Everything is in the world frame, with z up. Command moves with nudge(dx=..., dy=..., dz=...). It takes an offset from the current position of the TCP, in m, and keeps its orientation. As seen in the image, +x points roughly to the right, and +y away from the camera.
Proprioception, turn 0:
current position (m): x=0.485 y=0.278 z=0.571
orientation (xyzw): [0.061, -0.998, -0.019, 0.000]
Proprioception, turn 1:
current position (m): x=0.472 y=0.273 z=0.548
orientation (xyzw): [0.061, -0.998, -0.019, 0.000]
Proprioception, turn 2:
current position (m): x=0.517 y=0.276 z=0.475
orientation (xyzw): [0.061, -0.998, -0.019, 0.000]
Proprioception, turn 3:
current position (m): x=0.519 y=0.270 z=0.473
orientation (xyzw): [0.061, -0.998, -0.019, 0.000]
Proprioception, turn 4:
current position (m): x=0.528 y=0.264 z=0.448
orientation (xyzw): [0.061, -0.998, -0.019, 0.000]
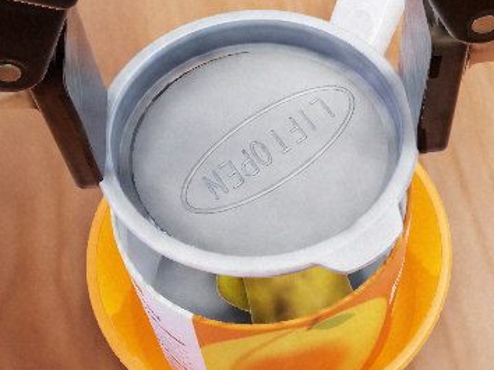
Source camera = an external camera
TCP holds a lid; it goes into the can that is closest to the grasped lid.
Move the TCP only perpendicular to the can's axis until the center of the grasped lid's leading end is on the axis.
nudge(dx=0.000, dy=-0.006, dz=0.000)
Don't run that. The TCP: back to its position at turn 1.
nudge(dx=-0.056, dy=0.009, dz=0.100)
